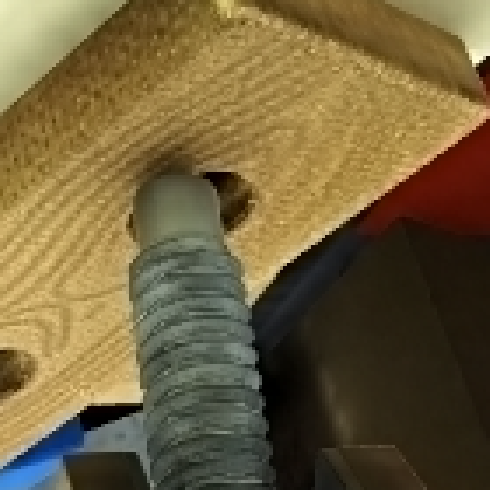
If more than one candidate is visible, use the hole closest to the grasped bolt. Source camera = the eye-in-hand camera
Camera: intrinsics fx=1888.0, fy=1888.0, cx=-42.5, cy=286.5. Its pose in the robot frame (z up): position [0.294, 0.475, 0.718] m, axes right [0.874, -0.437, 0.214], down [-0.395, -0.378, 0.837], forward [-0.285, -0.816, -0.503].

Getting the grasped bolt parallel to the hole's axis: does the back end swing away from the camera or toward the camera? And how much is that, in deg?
away, 4°
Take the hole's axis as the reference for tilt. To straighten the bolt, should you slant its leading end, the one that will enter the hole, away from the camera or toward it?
toward
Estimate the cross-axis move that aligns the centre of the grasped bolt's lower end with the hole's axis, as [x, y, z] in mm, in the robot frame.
[-0.5, -9.3, 0.0]
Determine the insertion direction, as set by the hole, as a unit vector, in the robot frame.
[0.00, 0.00, -1.00]
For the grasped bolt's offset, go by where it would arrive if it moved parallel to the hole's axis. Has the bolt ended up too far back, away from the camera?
No
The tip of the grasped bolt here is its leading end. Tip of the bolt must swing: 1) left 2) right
1
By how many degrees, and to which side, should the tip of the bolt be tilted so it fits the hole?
9° to the left
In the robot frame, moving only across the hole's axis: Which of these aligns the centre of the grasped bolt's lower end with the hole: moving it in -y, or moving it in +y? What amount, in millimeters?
-y, 9.3 mm
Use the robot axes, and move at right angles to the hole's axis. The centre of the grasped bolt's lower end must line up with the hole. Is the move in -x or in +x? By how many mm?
-x, 0.5 mm
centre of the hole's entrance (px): (192, 211)
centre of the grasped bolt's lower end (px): (174, 194)
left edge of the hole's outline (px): (132, 231)
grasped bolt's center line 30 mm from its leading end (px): (211, 464)
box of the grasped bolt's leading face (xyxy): [132, 169, 216, 218]
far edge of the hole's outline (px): (202, 240)
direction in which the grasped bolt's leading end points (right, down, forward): [-0.05, -0.85, 0.53]
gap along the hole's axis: 2.9 mm
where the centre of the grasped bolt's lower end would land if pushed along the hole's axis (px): (166, 170)
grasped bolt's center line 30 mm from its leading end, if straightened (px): (263, 460)
